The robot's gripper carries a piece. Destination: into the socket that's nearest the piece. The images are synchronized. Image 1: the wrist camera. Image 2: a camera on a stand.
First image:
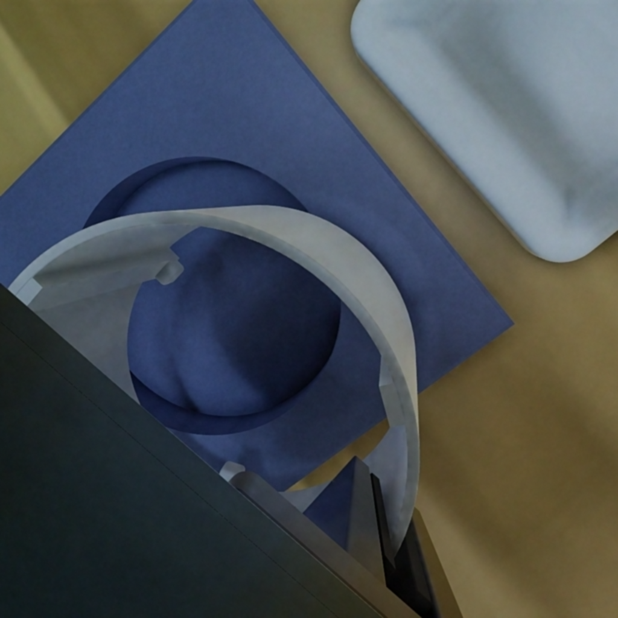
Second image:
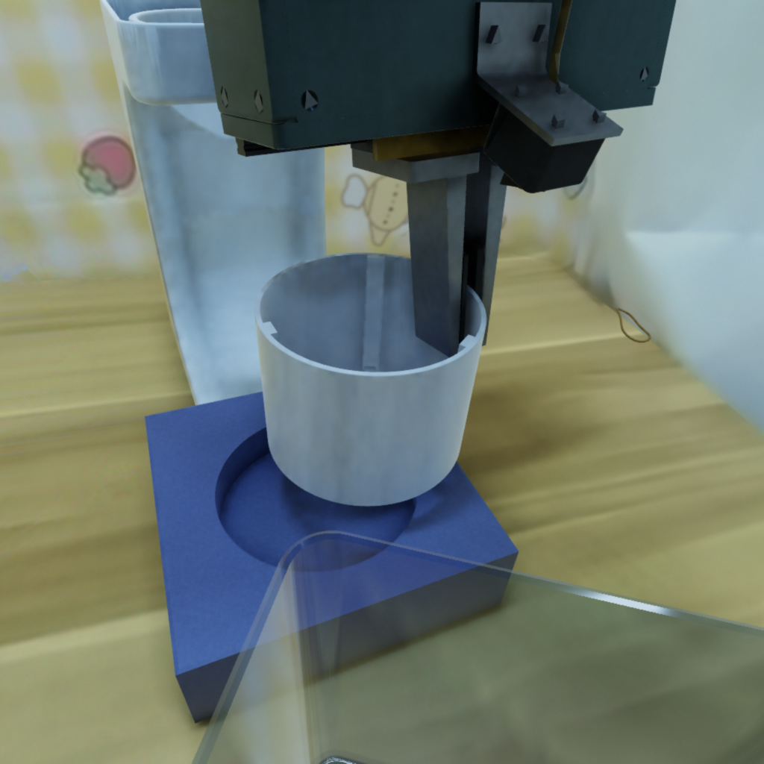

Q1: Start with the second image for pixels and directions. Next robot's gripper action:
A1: Shift the piece 19.7 mm to the left and 16.5 mm nearer to the camera. Then slide it straight in.
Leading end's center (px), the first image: (262, 358)
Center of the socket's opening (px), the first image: (200, 301)
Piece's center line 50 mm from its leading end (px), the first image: (202, 425)
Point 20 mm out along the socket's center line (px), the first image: (176, 313)
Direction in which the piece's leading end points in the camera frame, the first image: [0.16, -0.18, 0.97]
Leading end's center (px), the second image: (365, 428)
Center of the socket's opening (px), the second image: (318, 482)
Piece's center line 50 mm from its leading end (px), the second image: (370, 332)
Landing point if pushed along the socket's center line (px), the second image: (364, 453)
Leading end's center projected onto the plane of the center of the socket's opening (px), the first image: (274, 345)
